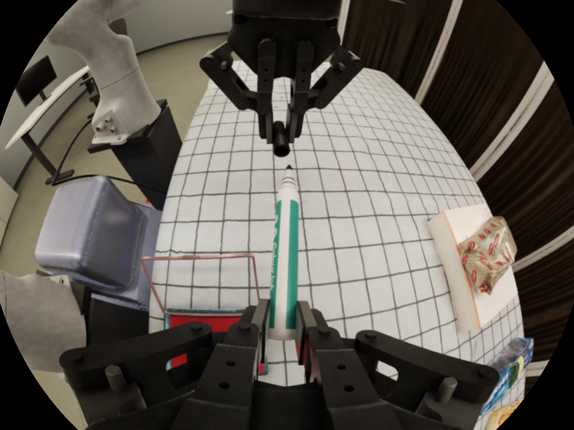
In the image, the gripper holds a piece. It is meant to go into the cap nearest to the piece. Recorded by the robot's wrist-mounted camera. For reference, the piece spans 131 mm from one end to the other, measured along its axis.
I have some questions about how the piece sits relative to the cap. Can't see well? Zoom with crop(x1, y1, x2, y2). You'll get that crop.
crop(240, 110, 340, 210)
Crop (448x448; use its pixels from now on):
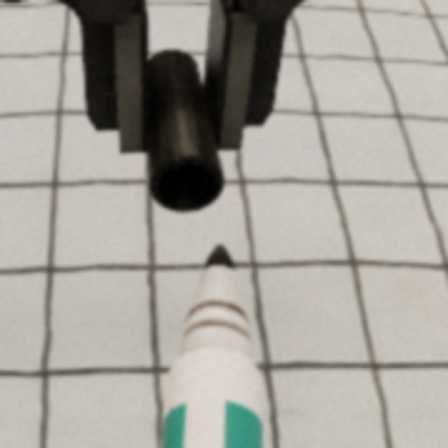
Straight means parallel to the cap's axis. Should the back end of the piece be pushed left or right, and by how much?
Right, 8°
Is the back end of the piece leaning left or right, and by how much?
Left, 8°
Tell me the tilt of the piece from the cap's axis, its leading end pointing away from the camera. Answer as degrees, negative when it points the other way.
1
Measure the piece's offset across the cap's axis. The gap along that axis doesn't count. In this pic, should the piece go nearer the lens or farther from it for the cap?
Farther
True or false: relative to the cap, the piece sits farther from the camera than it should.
False
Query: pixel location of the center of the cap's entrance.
(187, 186)
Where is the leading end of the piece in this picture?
(220, 246)
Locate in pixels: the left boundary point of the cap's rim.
(157, 191)
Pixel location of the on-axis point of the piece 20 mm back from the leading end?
(216, 328)
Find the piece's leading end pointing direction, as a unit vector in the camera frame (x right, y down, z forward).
[0.04, -0.86, 0.51]
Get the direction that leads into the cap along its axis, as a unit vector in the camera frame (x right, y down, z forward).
[-0.11, -0.86, 0.50]
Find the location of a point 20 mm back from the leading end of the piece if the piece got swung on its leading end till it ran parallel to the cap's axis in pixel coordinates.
(233, 328)
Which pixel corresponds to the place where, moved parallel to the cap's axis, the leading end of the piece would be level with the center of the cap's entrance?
(205, 158)
